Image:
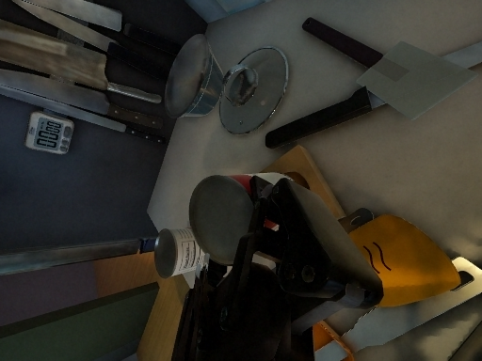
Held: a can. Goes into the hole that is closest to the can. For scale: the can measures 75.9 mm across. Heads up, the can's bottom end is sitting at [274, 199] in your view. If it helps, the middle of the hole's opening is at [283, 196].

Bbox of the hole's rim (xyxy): [260, 169, 311, 224]
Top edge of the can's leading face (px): [274, 171]
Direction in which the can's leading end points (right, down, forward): [0.57, -0.07, 0.82]
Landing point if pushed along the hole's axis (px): [279, 200]
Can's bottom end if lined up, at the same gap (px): [278, 195]
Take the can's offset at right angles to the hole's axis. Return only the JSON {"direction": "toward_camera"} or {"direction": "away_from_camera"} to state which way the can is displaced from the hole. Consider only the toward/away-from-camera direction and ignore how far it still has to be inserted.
{"direction": "away_from_camera"}
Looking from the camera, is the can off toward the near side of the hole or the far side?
Far side
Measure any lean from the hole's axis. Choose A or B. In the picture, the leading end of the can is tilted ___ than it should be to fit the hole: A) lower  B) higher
B
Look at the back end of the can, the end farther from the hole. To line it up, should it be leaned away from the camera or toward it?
Away
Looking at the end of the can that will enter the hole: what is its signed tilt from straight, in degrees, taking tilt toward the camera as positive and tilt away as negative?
-8°
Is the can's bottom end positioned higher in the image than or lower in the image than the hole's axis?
Lower
